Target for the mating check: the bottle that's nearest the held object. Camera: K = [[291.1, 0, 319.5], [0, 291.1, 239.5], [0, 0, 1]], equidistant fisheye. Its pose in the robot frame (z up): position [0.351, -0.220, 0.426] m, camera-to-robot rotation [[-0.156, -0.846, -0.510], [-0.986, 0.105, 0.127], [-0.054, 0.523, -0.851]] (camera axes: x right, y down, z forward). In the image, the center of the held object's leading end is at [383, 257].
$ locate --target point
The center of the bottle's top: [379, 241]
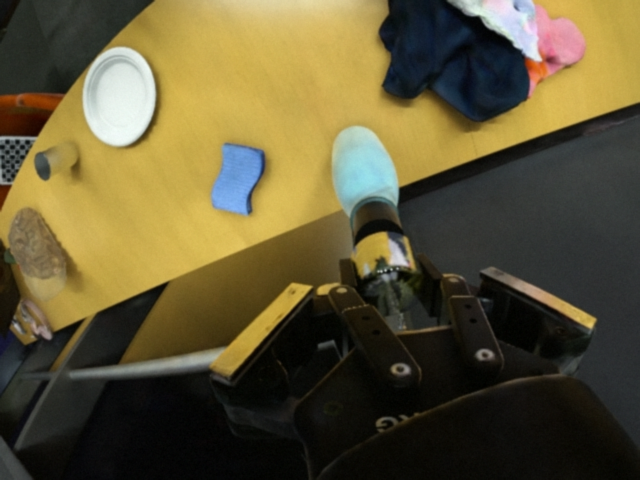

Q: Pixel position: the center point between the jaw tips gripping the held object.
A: [382, 270]
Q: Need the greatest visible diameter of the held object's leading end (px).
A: 65 px
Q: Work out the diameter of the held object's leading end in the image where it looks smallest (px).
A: 48 px
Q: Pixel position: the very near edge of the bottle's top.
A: [374, 219]
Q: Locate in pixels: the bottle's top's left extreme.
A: [355, 247]
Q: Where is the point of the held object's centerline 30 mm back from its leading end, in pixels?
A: [390, 295]
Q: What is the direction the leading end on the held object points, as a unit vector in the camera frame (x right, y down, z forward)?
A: [0.02, -0.61, 0.79]
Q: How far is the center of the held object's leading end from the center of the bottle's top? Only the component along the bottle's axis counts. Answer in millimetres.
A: 21.3 mm
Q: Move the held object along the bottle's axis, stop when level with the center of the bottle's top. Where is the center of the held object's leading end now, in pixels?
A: [378, 239]
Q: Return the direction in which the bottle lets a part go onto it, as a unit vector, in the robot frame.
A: [0.00, 0.00, -1.00]
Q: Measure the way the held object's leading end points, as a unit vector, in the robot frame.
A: [0.11, 0.01, -0.99]
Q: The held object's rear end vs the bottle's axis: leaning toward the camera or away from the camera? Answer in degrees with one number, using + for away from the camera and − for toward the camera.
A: 6
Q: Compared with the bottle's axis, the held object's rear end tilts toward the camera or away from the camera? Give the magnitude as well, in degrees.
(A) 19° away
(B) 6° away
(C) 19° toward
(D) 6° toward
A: B
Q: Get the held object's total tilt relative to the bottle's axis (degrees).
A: 6°
